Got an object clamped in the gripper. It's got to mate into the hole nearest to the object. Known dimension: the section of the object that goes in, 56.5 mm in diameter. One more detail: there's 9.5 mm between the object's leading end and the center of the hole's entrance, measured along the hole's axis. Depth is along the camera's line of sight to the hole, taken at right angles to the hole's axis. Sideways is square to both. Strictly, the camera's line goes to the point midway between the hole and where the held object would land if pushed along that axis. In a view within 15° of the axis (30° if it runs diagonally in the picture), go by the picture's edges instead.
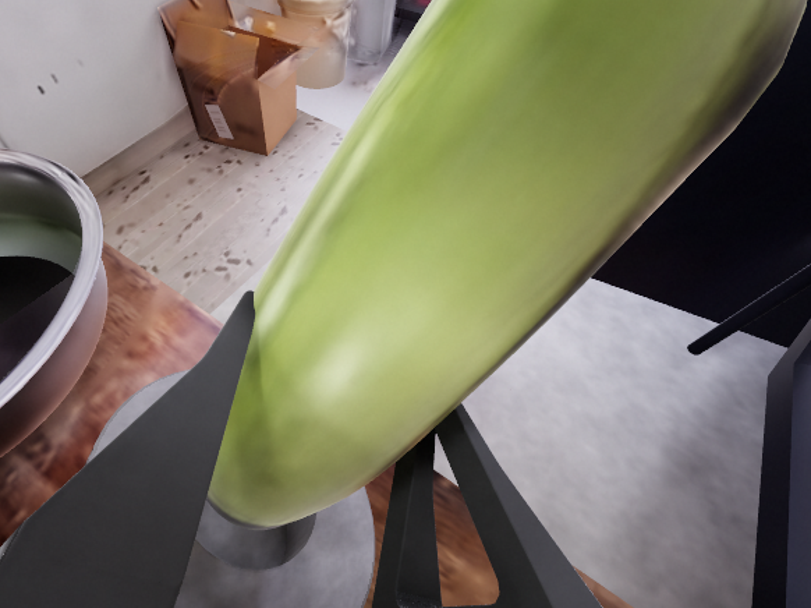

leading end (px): (252, 468)
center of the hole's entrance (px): (250, 483)
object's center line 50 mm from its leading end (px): (319, 383)
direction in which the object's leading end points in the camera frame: [-0.50, 0.74, 0.45]
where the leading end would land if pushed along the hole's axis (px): (241, 482)
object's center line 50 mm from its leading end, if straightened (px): (320, 380)
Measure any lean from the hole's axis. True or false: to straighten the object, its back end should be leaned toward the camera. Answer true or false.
false
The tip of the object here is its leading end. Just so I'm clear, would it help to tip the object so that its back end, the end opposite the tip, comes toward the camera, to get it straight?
No
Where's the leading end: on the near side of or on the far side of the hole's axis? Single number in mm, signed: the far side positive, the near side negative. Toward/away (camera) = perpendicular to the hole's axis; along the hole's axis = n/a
-2
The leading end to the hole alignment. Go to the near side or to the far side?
far side
